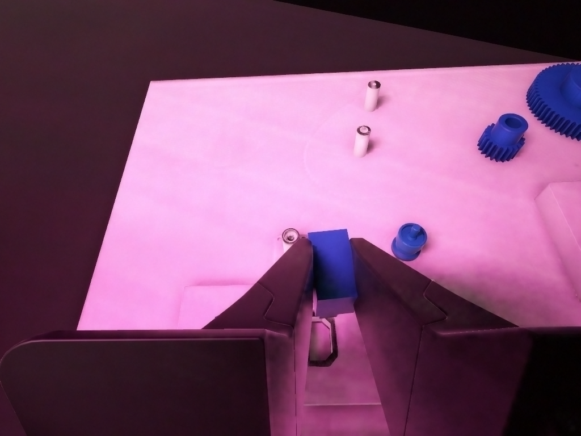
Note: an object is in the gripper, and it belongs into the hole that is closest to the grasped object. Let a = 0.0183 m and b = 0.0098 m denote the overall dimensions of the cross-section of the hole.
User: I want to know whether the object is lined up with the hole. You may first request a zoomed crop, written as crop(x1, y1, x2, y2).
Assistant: crop(240, 240, 420, 420)
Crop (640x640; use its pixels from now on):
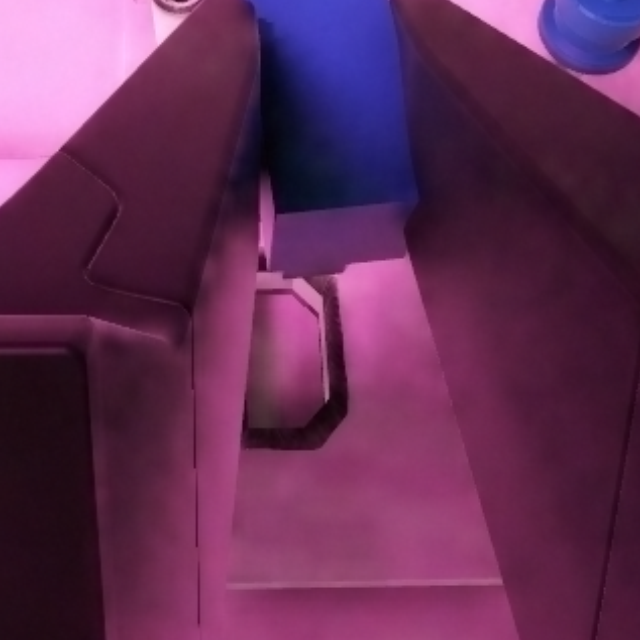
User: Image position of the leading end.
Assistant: (310, 191)
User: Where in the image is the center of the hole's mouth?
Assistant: (285, 346)
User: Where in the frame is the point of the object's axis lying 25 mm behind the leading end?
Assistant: (329, 87)
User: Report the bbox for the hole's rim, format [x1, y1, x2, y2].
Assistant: [242, 269, 329, 428]
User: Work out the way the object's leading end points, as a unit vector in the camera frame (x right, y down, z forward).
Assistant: [0.03, 0.52, 0.85]
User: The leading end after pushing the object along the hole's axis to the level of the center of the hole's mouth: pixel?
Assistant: (297, 283)
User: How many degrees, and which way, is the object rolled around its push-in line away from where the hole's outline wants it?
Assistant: 5° counterclockwise.
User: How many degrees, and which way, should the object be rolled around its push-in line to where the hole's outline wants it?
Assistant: 5° clockwise.
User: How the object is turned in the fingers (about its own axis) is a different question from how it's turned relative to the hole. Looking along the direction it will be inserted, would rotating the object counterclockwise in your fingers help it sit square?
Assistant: No
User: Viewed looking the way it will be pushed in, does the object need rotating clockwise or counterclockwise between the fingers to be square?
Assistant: clockwise
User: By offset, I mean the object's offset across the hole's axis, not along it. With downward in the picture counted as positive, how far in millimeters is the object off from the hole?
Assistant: -7.4 mm
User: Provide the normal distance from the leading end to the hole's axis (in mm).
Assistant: 7.6 mm
